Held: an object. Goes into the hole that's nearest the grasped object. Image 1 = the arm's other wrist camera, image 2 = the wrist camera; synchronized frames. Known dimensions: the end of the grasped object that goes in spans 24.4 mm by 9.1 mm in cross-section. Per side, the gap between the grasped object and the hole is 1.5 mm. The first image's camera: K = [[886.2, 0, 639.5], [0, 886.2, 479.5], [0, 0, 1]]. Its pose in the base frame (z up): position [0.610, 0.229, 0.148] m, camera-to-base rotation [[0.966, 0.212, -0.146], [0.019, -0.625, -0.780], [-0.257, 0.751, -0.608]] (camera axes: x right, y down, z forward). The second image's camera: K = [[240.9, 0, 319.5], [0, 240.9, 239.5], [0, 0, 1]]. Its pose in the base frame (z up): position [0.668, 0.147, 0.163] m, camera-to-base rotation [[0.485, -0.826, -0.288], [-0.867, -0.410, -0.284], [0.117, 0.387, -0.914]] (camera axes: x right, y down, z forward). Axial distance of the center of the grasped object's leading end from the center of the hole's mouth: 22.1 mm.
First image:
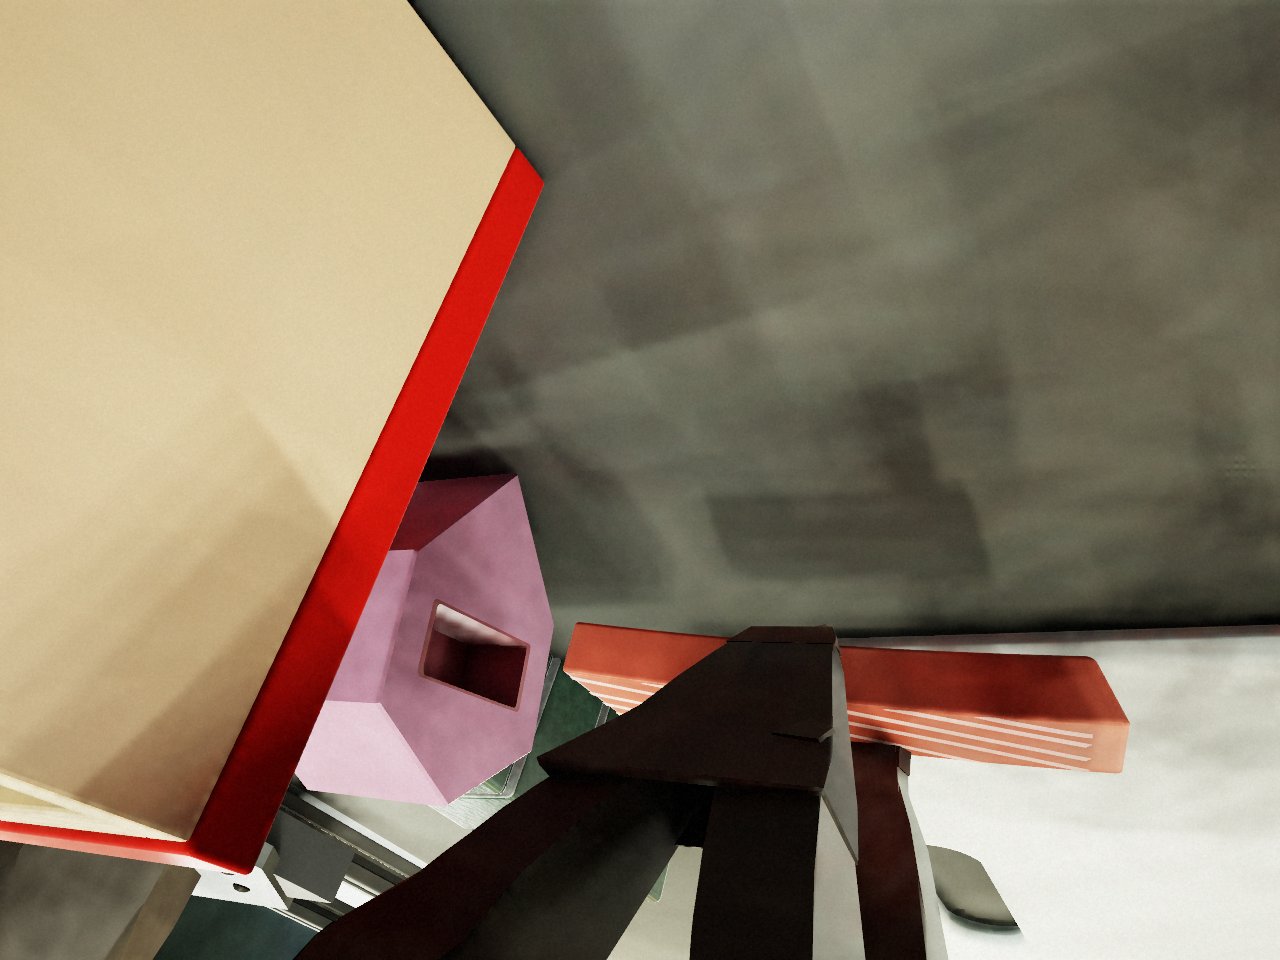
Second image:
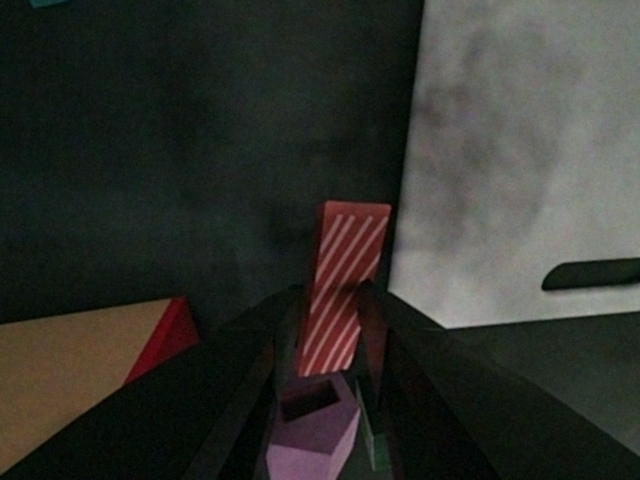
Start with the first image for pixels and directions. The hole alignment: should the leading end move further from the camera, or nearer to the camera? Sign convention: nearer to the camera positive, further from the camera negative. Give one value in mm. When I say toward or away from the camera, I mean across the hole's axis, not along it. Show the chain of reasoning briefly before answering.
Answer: The first image: leading end at (597,671), hole at (479,658)
The second image: leading end at (321,365), hole at (309,399)
Let g be the gap along the axis, d the offset away from the first image's camera, and s the offset downward in the first image
s ≈ 1.5 mm
In the first image it looks 20.1 mm out along the axis: 0.79 g + 0.62 d = 20.1
In the second image it looks 4.4 mm across the axis (right is positive): 0.78 d + 0.63 s = 4.4
Solving: g = 22.0 mm, d = 4.4 mm
So: +4.4
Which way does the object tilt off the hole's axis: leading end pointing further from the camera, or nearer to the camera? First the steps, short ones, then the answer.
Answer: If it were straight, the object would be seen about 59° from end-on
It's seen about 62° from end-on
Its back end leans 62 - 59 = 3° further from the camera, so its leading end points nearer to the camera
So: Nearer
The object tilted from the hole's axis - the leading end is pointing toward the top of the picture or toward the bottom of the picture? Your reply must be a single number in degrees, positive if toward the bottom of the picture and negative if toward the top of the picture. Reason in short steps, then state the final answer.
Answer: Leading end at (597,671)
50 mm back along its center line: (897,700)
If it were straight, that would be at (894,680)
The difference has a component of 19.6 px toward the bottom of the picture
At about 7.04 px/mm, that's 19.6 / 7.04 = 2.8 mm
Its back end leans asin(2.8 / 50) = 3° that way, so its leading end points toward the top of the picture
So: -3
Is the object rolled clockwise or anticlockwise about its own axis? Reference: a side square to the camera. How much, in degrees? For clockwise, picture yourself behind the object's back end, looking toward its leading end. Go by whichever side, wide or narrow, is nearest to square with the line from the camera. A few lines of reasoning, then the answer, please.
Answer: Across its leading end, its midline runs from (591,695) to (603,647)
Square to the camera, that would run from (595,696) to (600,645)
So it's rolled about 17° clockwise
So: Clockwise, 17°
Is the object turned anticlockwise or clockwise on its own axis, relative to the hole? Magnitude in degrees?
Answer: Clockwise, 6°
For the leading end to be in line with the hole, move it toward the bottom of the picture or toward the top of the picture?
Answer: Up
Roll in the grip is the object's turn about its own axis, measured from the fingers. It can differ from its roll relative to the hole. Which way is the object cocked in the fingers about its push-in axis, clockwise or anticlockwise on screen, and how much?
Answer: anticlockwise, 20°
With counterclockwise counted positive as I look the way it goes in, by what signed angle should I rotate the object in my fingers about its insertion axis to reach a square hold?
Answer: -20°
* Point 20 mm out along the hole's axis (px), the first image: (573,661)
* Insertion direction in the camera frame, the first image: [-0.88, 0.07, 0.46]
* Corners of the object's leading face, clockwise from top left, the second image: (294,361), (342,353), (349,368), (298,378)
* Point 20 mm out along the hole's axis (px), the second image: (312,370)
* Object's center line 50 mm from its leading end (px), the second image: (340,274)
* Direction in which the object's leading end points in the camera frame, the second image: [-0.14, 0.91, 0.40]
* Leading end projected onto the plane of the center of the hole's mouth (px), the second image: (318,396)
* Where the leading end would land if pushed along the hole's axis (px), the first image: (493,667)
